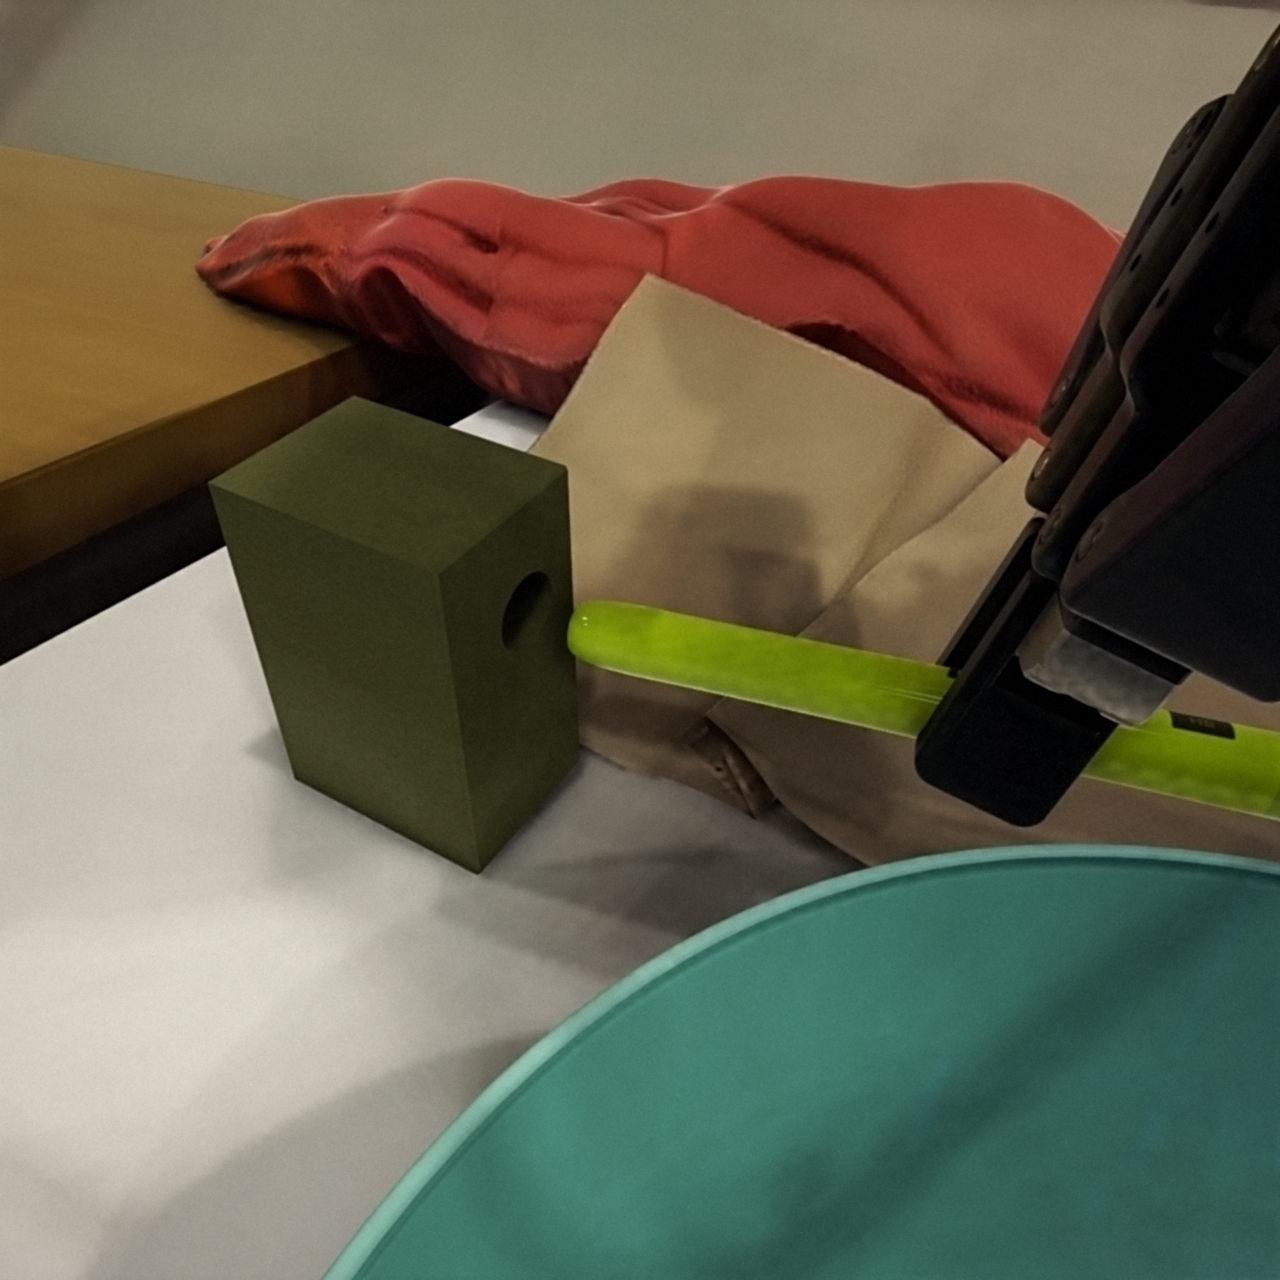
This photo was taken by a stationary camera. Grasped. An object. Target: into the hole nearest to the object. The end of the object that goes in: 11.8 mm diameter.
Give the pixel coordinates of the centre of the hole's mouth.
(527, 612)
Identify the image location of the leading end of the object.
(573, 627)
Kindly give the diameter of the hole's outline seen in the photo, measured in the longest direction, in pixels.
86 px
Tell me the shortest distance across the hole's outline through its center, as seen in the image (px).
41 px
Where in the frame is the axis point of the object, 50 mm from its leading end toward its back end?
(868, 688)
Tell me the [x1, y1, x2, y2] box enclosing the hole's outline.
[501, 571, 551, 652]
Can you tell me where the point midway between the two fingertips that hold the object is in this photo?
(969, 759)
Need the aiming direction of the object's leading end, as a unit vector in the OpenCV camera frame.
[-0.96, -0.20, 0.20]
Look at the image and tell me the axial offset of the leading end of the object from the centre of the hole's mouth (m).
0.0036 m
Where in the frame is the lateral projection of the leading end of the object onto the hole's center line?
(545, 619)
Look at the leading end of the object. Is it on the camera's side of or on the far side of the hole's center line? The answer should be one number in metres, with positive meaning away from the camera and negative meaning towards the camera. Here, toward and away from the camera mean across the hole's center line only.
0.0103
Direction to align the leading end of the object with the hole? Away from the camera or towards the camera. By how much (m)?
towards, 0.0103 m
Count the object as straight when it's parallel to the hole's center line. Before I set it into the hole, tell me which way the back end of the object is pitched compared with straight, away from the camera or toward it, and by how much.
Away from the camera by 11.1°
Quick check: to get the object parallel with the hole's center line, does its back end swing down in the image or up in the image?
down
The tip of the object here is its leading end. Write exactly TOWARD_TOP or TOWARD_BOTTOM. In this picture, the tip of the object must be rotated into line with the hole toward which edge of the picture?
TOWARD_TOP
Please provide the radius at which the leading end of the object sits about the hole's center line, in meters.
0.0103 m
